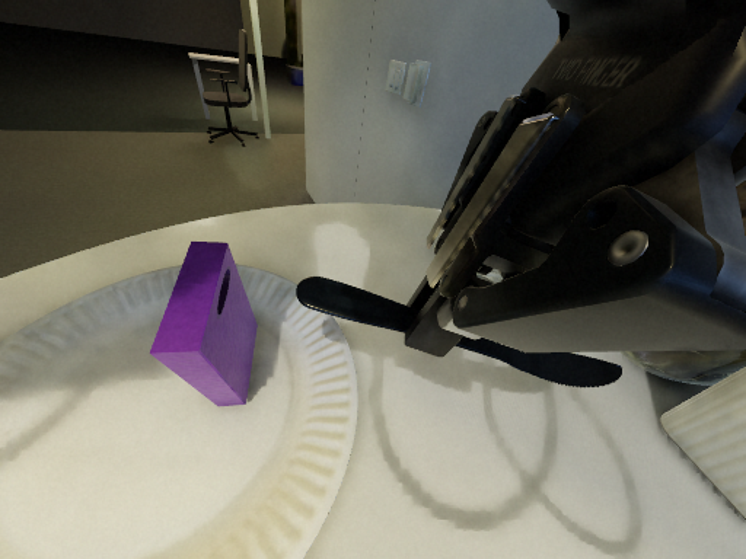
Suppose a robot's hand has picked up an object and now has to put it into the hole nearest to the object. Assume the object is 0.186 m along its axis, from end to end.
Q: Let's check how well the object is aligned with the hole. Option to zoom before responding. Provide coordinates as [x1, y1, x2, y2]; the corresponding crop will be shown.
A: [180, 130, 440, 390]
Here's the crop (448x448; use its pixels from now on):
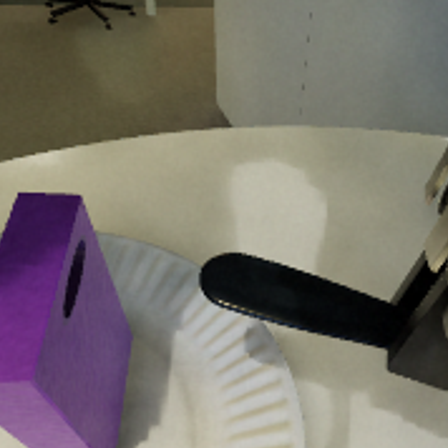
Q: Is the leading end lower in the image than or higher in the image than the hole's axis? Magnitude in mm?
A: 1.9 mm higher
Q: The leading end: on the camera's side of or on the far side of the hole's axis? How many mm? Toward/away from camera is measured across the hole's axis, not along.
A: 1.0 mm to the far side
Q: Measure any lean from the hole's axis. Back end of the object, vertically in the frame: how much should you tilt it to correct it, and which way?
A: 16°, up
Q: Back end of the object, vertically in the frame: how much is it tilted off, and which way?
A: 16°, down
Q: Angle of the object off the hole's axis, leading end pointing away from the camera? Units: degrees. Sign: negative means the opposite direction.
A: +6
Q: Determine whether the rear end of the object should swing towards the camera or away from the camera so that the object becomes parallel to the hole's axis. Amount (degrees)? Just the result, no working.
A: 6 degrees away
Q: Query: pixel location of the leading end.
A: [201, 270]
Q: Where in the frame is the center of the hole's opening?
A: [75, 277]
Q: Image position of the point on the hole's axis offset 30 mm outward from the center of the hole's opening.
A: [190, 277]
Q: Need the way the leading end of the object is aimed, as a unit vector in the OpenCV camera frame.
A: [-0.96, -0.29, -0.08]
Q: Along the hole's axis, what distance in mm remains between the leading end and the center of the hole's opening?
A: 32.9 mm
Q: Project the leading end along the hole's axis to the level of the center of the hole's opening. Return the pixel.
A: [76, 270]
